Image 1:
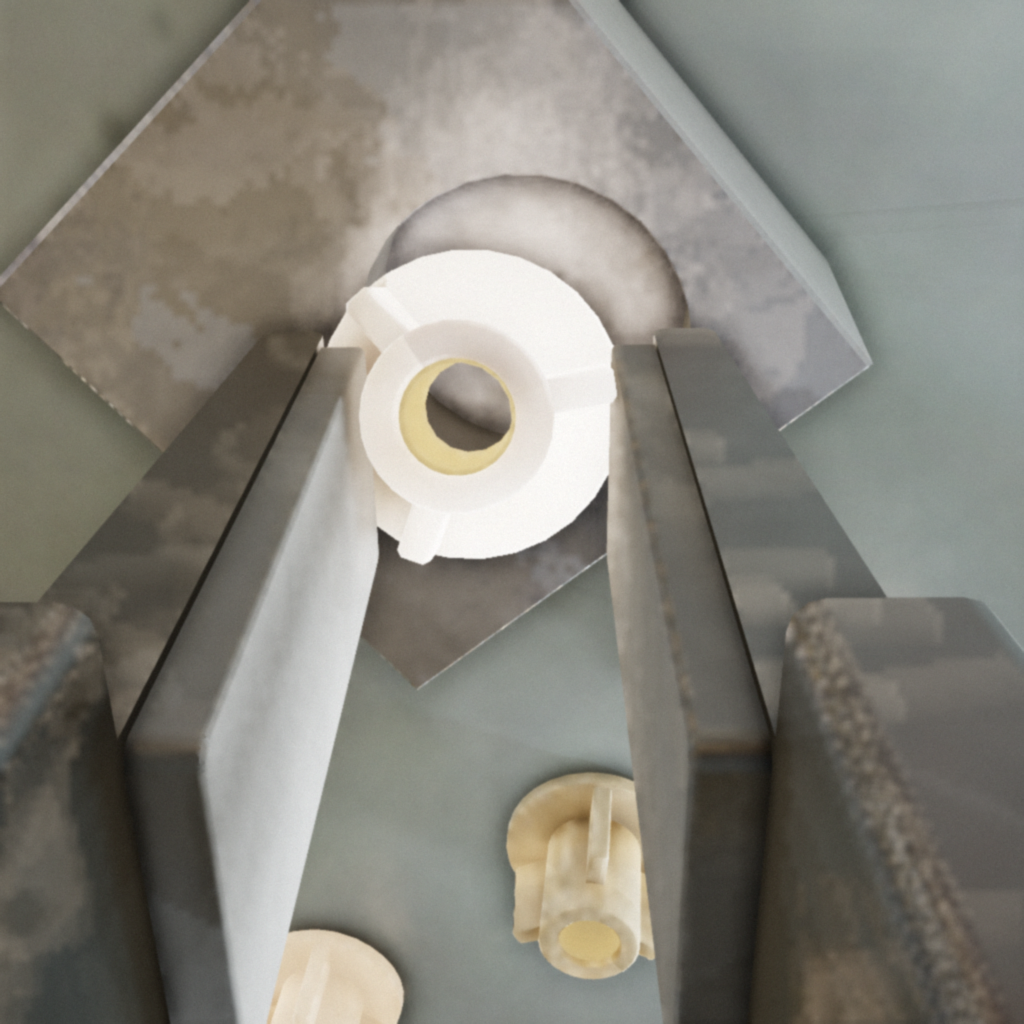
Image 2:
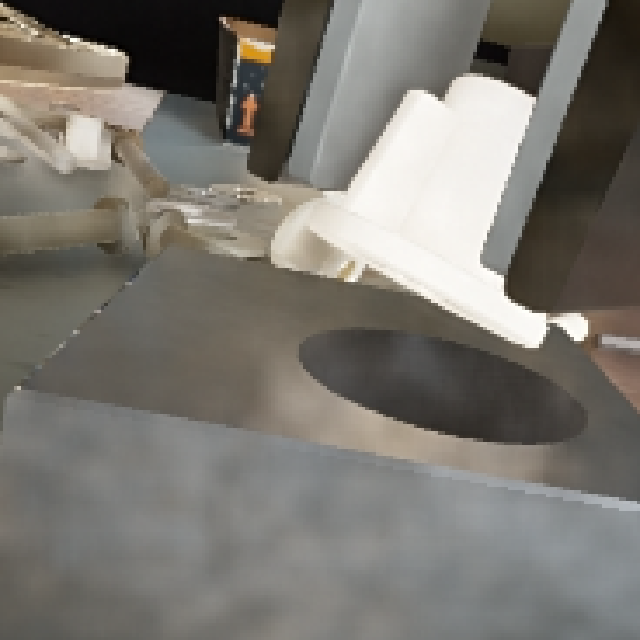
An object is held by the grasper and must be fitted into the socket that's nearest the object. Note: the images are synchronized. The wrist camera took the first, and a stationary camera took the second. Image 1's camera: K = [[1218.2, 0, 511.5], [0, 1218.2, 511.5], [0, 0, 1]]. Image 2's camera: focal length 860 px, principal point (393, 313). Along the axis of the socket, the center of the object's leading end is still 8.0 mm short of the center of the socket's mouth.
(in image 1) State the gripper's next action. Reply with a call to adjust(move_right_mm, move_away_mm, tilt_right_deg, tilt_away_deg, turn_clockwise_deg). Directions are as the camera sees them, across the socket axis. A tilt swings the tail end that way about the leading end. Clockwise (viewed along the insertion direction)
adjust(2.5, -3.3, 2, 21, 0)
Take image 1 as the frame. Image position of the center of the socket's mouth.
(522, 341)
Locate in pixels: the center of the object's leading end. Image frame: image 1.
(471, 405)
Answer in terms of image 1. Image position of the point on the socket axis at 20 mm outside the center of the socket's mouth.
(496, 440)
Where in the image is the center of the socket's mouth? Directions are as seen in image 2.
(442, 378)
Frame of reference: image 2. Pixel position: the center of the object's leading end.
(419, 287)
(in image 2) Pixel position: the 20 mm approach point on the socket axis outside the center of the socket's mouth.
(495, 169)
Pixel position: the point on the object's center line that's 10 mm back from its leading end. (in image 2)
(471, 192)
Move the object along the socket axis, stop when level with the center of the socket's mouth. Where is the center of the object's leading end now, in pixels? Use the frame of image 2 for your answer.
(399, 369)
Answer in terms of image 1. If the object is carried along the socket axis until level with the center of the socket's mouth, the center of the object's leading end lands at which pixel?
(484, 368)
